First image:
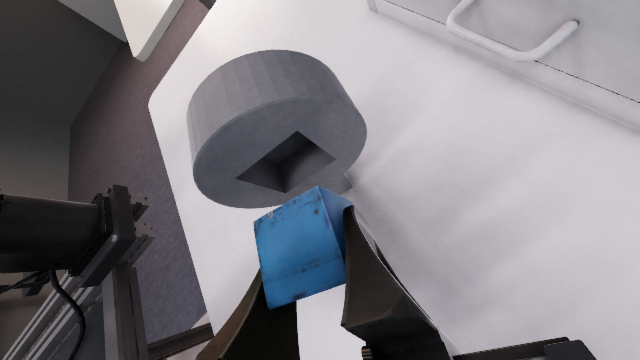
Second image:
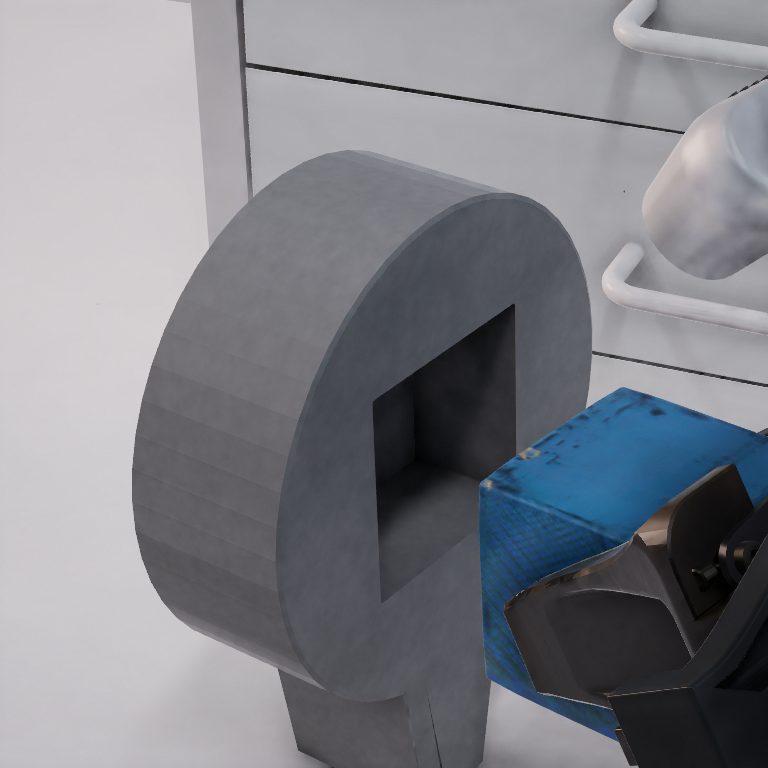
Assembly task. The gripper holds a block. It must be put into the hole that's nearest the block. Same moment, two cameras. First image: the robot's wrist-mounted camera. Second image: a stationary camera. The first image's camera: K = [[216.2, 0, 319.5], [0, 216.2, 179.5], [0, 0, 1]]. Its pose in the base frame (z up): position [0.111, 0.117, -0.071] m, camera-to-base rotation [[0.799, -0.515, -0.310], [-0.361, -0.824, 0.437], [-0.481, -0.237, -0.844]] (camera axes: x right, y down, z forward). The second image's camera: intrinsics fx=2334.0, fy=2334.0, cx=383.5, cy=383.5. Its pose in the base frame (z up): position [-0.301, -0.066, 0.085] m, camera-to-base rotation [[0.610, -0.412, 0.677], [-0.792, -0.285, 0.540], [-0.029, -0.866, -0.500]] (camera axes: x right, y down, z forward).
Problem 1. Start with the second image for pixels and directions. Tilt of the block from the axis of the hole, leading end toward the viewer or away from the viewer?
away
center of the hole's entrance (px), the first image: (290, 168)
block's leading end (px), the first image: (306, 210)
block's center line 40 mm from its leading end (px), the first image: (324, 271)
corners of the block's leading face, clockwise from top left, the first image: (251, 221), (317, 184), (352, 200), (298, 227)
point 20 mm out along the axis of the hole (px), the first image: (299, 192)
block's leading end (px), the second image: (552, 530)
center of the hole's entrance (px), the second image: (448, 452)
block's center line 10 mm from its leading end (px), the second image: (589, 545)
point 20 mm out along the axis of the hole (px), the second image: (523, 479)
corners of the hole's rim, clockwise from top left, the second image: (372, 401), (515, 302), (516, 496), (381, 604)
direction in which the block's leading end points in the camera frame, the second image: [-0.75, -0.29, 0.59]
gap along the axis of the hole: 30.2 mm
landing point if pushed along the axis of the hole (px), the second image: (439, 486)
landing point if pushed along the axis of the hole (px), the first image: (292, 173)
